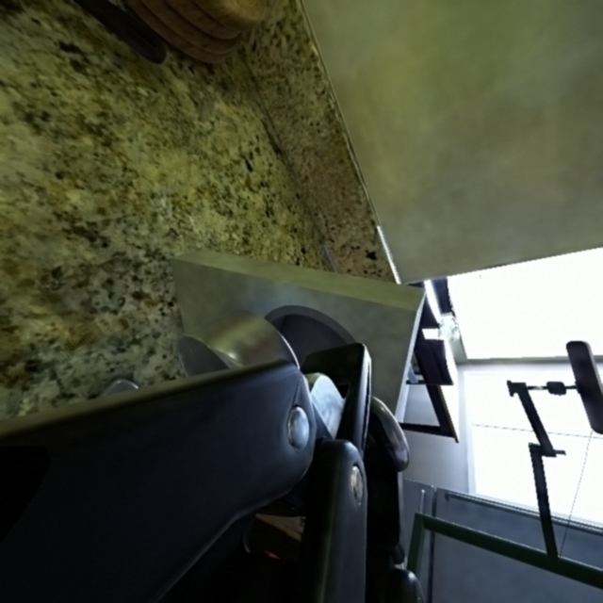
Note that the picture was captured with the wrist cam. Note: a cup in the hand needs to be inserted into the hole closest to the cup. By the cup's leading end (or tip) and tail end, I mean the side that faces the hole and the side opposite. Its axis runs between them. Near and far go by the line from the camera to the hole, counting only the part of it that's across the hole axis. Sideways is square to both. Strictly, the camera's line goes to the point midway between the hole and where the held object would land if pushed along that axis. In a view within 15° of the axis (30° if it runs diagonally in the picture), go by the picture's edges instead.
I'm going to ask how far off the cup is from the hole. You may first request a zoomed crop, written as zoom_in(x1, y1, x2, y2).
zoom_in(160, 190, 470, 500)
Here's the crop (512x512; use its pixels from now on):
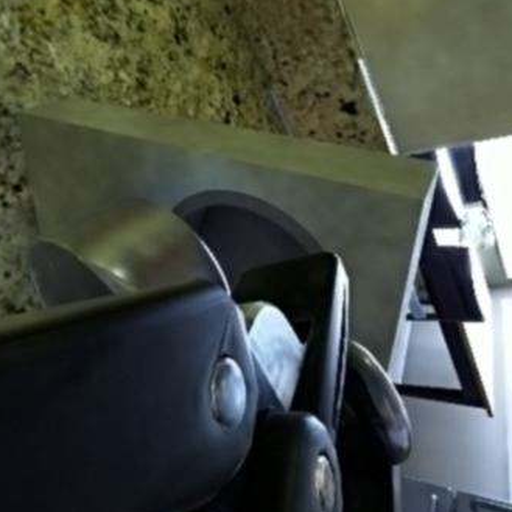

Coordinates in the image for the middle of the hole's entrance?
(241, 291)

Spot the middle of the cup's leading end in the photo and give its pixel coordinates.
(167, 269)

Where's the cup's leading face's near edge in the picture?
(198, 232)

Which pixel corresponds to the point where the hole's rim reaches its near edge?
(301, 244)

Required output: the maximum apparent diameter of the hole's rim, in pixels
194 px

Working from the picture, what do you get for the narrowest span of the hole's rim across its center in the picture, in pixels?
132 px

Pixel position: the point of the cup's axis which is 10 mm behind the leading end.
(148, 285)

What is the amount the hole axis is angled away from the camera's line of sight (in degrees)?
47.0°

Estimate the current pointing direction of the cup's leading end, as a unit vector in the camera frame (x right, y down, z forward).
[0.59, -0.45, 0.67]

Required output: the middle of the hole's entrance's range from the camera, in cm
16.1 cm

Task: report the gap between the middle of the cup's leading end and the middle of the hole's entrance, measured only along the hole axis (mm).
9.4 mm

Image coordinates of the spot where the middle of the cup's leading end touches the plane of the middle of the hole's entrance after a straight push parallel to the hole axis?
(182, 257)

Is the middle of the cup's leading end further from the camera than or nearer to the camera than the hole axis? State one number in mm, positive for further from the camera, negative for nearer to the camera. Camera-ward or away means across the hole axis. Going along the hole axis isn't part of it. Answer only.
12.9

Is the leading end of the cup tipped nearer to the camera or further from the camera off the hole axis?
nearer

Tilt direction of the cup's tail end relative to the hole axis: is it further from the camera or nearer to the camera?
further

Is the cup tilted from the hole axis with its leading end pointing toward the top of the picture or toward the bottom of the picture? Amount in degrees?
up, 0.9°
